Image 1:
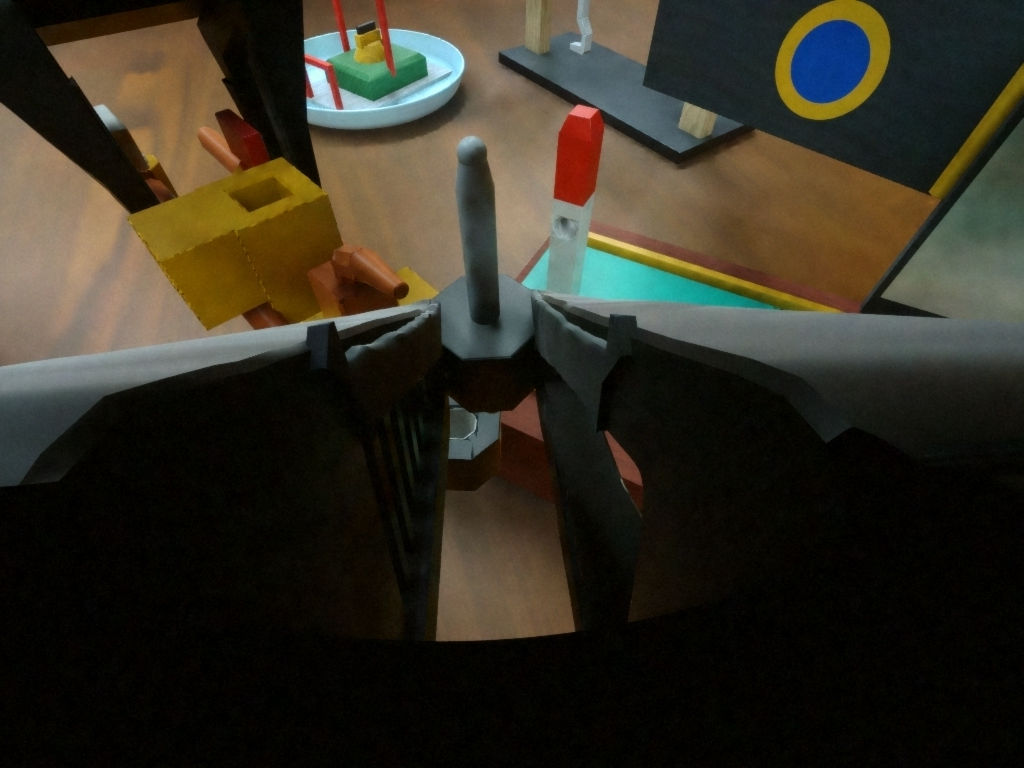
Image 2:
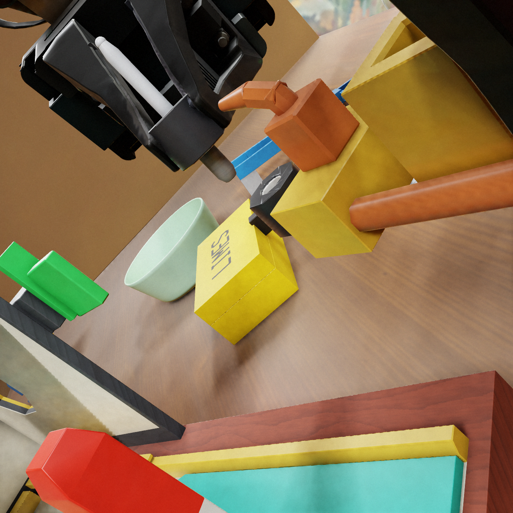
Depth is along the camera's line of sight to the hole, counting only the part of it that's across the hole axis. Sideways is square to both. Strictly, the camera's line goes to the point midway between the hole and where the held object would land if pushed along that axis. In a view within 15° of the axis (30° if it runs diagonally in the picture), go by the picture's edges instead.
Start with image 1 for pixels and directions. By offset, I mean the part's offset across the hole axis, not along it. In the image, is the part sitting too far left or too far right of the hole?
Right

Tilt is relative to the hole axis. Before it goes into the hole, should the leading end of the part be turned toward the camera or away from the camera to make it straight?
toward

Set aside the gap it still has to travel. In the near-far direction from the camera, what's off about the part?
It's too near the camera.

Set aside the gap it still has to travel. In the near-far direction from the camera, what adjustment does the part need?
Move it farther from the camera.

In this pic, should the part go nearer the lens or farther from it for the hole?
Farther
